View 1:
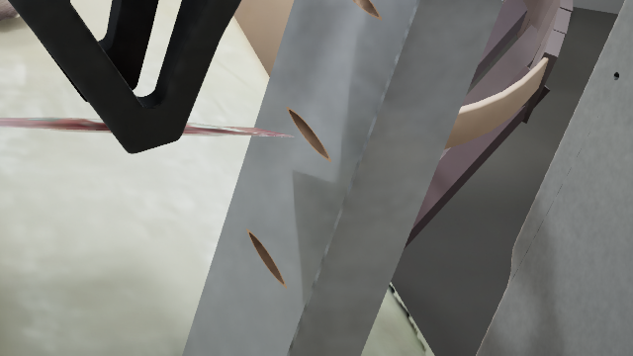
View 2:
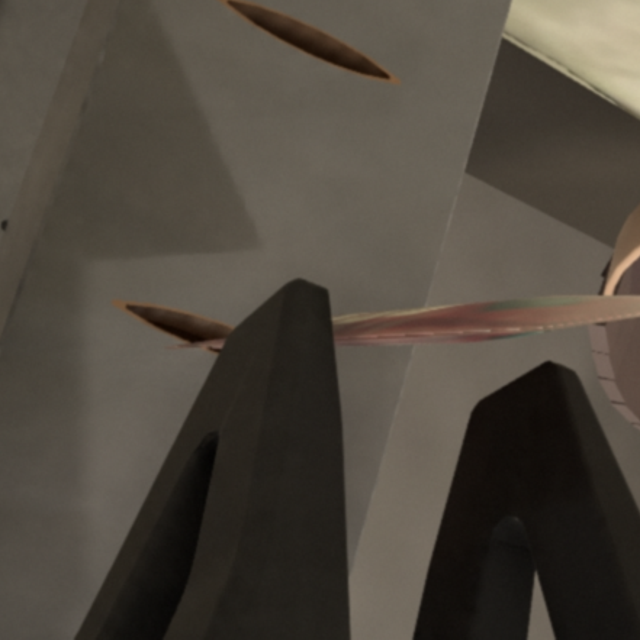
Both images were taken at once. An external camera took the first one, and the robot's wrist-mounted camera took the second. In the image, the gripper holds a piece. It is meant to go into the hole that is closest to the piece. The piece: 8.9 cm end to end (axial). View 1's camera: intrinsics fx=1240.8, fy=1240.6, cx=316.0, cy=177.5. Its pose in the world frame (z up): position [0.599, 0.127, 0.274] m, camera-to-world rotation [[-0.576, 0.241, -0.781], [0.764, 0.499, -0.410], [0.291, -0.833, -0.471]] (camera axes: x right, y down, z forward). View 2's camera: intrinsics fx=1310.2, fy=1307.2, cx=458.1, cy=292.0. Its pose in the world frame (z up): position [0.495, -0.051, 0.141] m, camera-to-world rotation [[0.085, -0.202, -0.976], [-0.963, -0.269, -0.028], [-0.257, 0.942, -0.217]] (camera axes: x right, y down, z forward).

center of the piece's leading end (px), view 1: (275, 132)
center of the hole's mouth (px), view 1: (308, 133)
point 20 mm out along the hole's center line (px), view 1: (246, 132)
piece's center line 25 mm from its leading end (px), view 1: (195, 129)
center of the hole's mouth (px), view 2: (217, 337)
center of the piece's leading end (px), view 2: (247, 336)
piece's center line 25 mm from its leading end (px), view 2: (327, 330)
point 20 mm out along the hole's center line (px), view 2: (273, 332)
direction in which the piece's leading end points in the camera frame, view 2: [-0.50, 0.05, 0.87]
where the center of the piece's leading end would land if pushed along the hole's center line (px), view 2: (218, 338)
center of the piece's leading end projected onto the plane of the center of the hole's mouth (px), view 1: (308, 132)

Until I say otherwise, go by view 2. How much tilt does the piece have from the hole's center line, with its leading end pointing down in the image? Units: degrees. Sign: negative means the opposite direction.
-1
